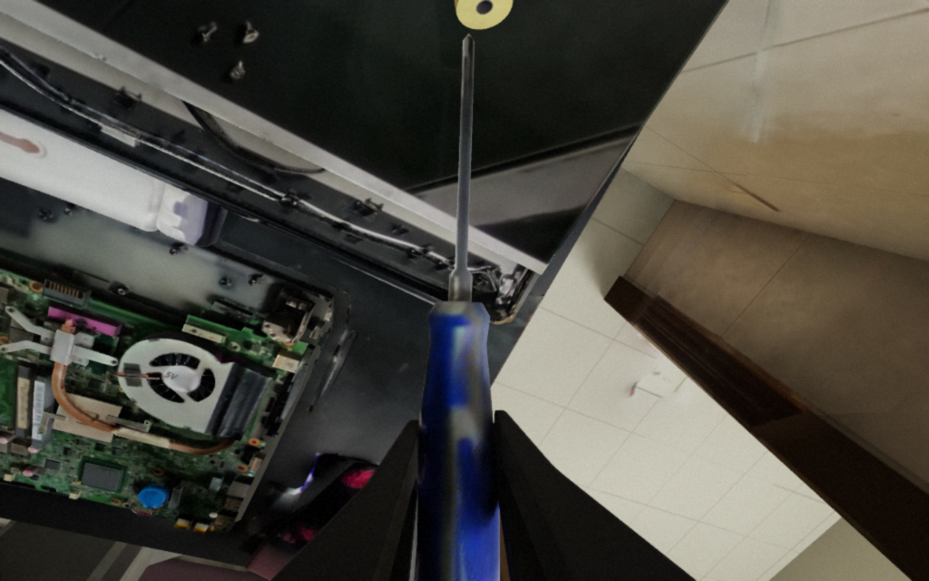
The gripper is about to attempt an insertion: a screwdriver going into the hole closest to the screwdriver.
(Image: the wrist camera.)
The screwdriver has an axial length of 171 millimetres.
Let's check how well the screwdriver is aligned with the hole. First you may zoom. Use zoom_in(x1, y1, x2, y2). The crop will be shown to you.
zoom_in(420, 0, 580, 160)
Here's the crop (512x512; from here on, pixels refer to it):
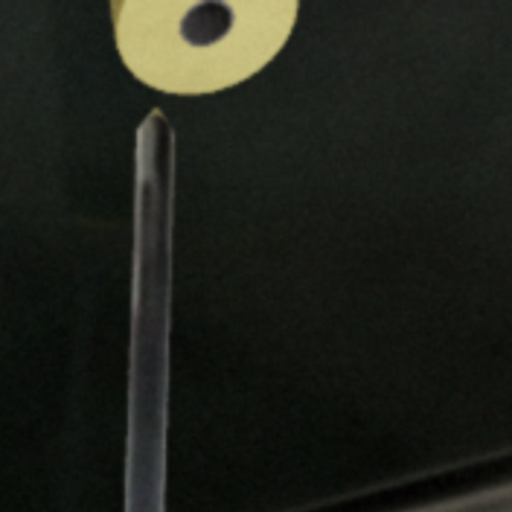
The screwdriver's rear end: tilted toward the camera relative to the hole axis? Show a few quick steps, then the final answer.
If it were straight, the screwdriver would be seen about 52° from end-on
It's seen about 50° from end-on
Its rear end leans 52 - 50 = 2° toward the camera, so its leading end points away from the camera
Answer: yes
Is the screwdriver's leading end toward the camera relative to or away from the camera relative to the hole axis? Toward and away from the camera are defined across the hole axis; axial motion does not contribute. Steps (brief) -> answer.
Leading end at (156, 106), hole at (206, 23)
Gap along the axis ≈ 5.1 mm
Pushed straight in, it lands at (149, 58)
Its miss has a component of 19.7 px away from the camera
Scale that way ≈ 8.08 px/mm
Offset = 19.7 / 8.08 = 2.4 mm
Answer: away
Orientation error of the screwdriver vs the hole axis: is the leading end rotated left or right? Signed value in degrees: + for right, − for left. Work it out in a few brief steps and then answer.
Leading end at (156, 106)
30 mm back along its center line: (149, 395)
If it were straight, that would be at (198, 397)
The difference has a component of 47.4 px left
At about 10.32 px/mm, that's 47.4 / 10.32 = 4.6 mm
Its rear end leans asin(4.6 / 30) = 9° that way, so its leading end points right
Answer: 9
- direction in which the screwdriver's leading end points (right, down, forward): [0.02, -1.00, 0.09]
